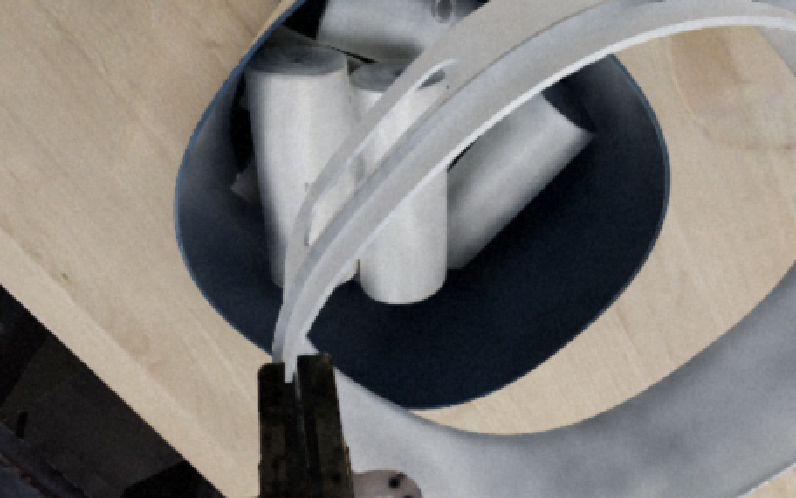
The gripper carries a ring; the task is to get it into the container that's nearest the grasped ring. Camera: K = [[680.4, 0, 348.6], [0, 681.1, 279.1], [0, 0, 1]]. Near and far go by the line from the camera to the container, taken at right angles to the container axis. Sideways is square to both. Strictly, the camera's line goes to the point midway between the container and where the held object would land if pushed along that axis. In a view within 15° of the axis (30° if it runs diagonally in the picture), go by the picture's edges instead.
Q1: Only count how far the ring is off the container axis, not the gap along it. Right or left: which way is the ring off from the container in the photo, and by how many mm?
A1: Right, 30.2 mm
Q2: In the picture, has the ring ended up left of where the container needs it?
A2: No
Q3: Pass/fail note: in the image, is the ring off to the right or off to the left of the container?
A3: Off to the right
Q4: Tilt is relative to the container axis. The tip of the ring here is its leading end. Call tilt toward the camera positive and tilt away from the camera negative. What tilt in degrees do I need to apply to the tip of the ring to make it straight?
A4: -9°
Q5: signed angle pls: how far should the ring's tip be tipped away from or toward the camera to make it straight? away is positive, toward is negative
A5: +9°
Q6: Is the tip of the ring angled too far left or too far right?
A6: Too far left
